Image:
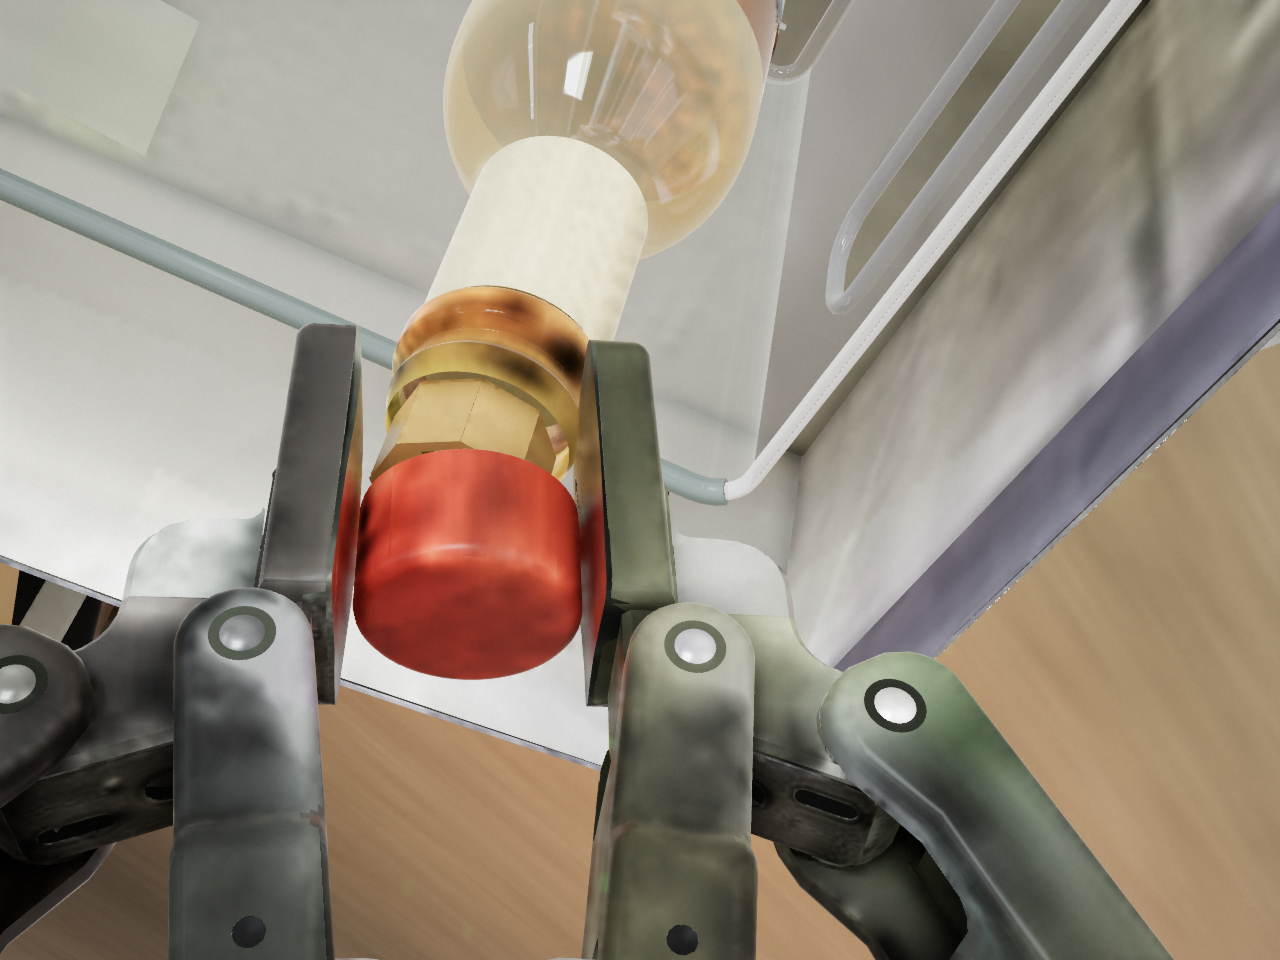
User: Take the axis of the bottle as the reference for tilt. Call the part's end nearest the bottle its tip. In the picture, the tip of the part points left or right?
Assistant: left

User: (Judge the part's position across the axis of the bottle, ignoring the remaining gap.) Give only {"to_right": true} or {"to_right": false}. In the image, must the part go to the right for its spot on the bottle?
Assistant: {"to_right": false}

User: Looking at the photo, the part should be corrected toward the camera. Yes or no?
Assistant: No

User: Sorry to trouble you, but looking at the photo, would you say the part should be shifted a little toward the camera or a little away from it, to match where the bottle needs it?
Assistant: away

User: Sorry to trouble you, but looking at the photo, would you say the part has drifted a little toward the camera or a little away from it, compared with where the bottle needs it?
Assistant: toward
